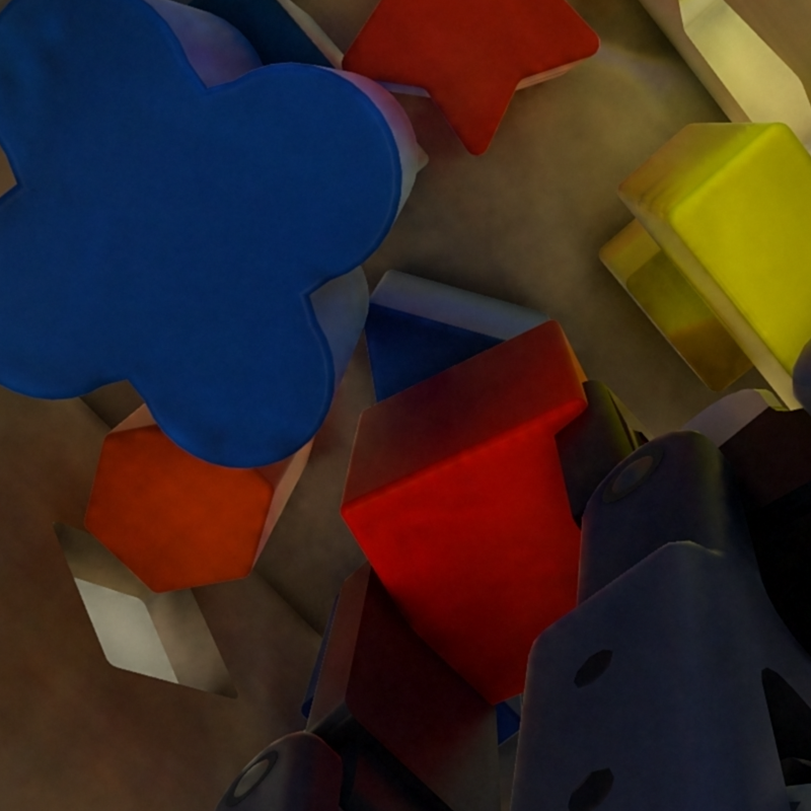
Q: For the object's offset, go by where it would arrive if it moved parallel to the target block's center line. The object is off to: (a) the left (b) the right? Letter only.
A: b
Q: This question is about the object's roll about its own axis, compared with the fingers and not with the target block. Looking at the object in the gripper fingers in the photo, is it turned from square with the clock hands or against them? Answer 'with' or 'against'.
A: with
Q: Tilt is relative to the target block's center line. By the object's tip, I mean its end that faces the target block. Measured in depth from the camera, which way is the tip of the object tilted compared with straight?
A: Toward the camera
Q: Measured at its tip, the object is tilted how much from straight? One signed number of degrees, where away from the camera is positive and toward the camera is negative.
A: -2°
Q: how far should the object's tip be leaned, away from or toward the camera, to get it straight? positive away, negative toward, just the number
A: +2°
